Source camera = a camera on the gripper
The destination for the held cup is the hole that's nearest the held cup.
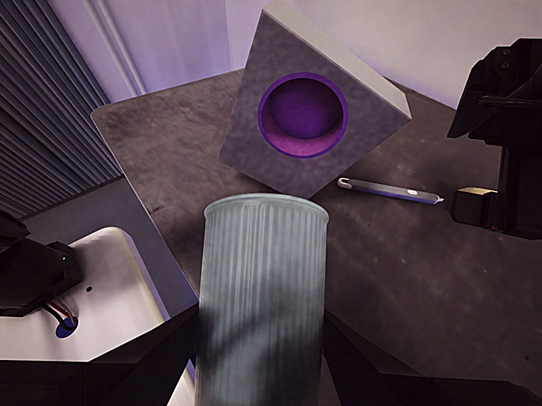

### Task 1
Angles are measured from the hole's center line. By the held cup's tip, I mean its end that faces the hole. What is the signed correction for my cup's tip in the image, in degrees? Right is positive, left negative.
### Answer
13.5°
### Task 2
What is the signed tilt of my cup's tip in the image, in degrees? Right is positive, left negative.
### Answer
-13.5°
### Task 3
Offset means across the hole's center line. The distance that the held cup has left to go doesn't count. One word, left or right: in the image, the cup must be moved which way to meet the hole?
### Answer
right
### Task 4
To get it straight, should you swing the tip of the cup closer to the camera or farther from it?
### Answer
farther
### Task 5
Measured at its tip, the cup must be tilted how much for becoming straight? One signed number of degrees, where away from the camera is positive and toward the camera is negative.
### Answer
+8.8°
